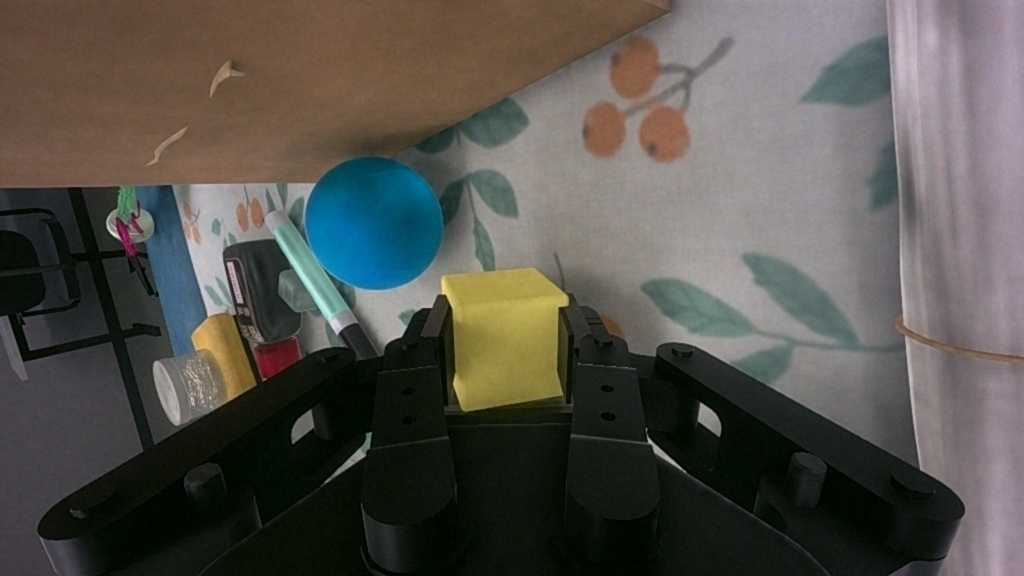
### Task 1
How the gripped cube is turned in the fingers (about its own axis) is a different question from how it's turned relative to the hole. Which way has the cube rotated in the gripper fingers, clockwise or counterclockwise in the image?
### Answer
Counterclockwise
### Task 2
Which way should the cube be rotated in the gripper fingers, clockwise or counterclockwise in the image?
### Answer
Clockwise
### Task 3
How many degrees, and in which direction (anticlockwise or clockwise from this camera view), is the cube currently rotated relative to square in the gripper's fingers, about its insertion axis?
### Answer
15°, anticlockwise
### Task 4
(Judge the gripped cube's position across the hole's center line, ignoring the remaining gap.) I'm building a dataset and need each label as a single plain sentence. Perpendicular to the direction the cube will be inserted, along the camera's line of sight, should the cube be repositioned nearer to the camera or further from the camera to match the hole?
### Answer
It should be repositioned further from the camera.
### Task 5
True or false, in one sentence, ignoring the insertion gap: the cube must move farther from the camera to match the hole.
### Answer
True, it must move farther from the camera.
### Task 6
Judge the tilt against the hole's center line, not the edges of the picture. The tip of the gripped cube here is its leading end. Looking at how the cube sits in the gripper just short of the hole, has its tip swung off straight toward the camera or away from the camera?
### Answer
Its tip has swung 2° away from the camera.
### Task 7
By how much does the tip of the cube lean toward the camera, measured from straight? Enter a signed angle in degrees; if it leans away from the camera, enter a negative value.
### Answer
-2°
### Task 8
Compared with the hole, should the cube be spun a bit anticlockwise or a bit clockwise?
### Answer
clockwise
